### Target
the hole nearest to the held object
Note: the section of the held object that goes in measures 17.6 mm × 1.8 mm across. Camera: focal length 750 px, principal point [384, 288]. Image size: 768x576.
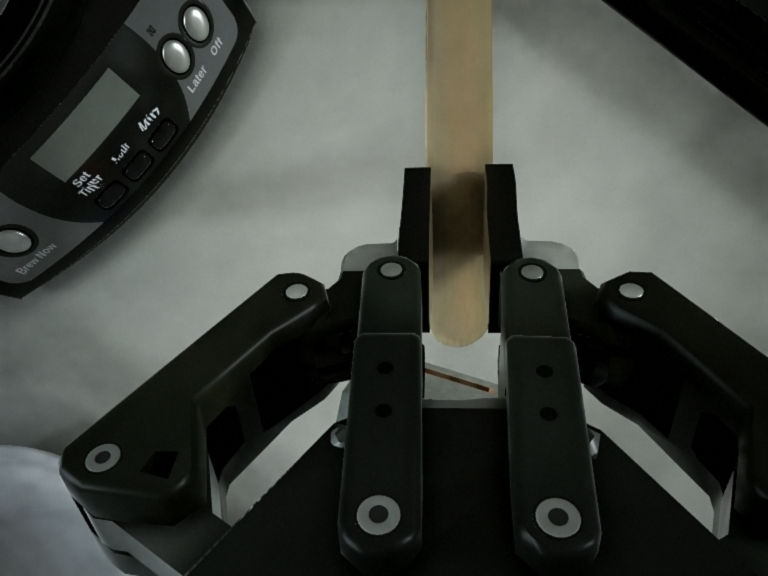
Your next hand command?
Tilt the held object's back end 12.9° right and 5.9° away from the camera, pivoting on its leading end. Roll it 24.2° clockwise, as seen from its back end. Move the held object 1.4 mm right and 10.9 mm toward the camera. Then slide it straight in.
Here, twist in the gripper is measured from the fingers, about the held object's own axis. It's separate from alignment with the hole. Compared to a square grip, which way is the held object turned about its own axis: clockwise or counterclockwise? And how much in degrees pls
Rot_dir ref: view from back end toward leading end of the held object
13.4° counterclockwise
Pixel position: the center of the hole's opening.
[455, 379]
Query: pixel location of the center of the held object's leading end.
[459, 345]
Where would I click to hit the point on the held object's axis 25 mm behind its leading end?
[459, 264]
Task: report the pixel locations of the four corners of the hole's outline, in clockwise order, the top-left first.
[424, 367], [489, 387], [488, 392], [422, 371]
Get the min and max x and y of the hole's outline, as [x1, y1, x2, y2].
[422, 367, 489, 392]
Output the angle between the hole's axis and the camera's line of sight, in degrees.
62.0
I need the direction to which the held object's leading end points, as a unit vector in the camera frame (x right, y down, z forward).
[0.04, 0.90, 0.44]
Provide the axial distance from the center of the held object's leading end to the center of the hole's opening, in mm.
4.8
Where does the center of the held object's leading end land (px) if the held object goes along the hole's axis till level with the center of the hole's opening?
[455, 360]
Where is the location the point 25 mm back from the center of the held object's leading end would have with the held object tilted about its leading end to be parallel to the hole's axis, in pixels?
[481, 264]
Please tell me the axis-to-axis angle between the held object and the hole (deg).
14.2
